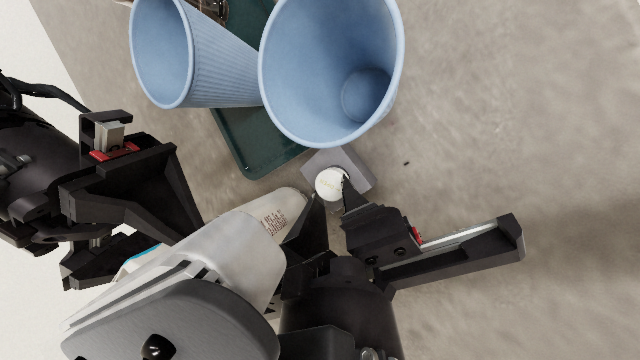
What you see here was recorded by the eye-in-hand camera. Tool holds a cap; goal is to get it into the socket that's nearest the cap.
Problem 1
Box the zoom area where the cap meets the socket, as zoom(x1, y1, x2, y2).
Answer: zoom(290, 140, 390, 240)
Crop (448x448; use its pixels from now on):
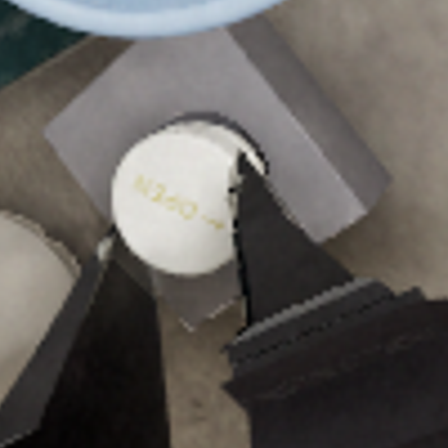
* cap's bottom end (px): x=199, y=190
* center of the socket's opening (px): x=203, y=179
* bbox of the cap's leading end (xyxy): [135, 121, 267, 256]
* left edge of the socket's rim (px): x=141, y=171
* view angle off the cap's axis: 21°
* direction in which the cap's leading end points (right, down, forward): [0.35, -0.20, 0.91]
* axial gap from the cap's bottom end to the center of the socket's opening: 10.1 mm
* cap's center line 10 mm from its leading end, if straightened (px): x=181, y=202
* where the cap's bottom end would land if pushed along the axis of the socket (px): x=216, y=179
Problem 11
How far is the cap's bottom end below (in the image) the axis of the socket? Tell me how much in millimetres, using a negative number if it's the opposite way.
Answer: -0.5
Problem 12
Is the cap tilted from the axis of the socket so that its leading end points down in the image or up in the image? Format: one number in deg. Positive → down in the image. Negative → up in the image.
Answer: 3
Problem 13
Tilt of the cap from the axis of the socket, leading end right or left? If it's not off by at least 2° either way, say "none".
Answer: left
